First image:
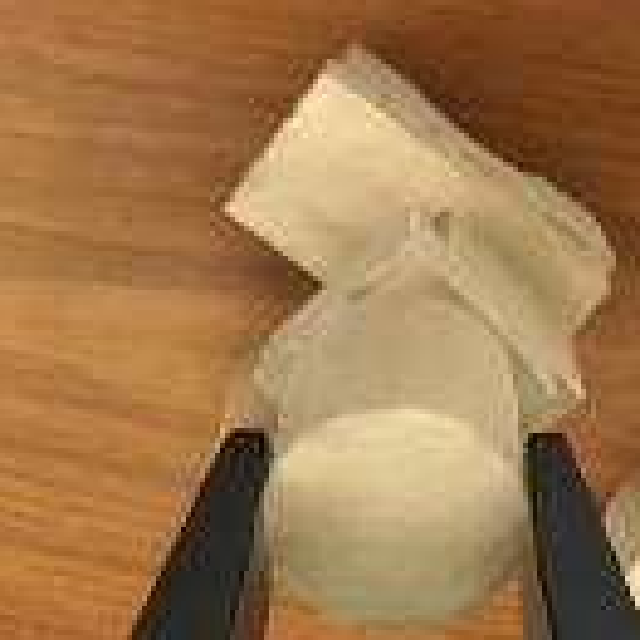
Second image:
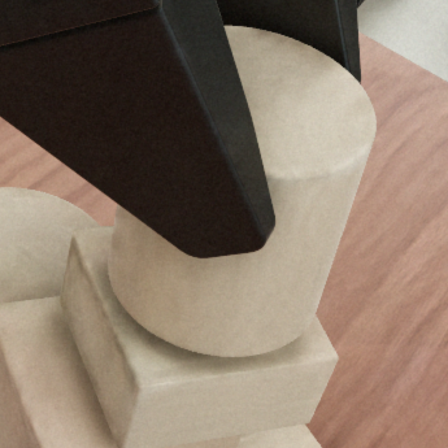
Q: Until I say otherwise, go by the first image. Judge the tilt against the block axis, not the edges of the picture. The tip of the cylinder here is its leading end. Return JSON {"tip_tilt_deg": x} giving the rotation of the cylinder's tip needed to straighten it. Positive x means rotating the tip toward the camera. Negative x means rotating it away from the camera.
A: {"tip_tilt_deg": -2.5}
